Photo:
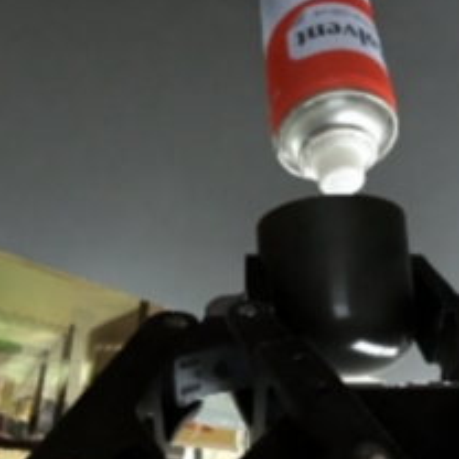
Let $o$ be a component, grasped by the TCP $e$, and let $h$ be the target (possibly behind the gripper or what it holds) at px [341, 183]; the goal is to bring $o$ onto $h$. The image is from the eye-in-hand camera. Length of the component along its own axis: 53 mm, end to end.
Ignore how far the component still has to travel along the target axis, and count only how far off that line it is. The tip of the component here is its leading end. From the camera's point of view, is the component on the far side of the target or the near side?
The near side
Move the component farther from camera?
Yes
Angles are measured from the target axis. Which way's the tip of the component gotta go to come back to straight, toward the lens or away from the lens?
Away
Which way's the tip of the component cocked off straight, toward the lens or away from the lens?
Toward
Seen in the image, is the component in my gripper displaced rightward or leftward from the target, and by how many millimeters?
Leftward, 7.0 mm
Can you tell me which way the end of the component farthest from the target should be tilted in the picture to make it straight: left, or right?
Right
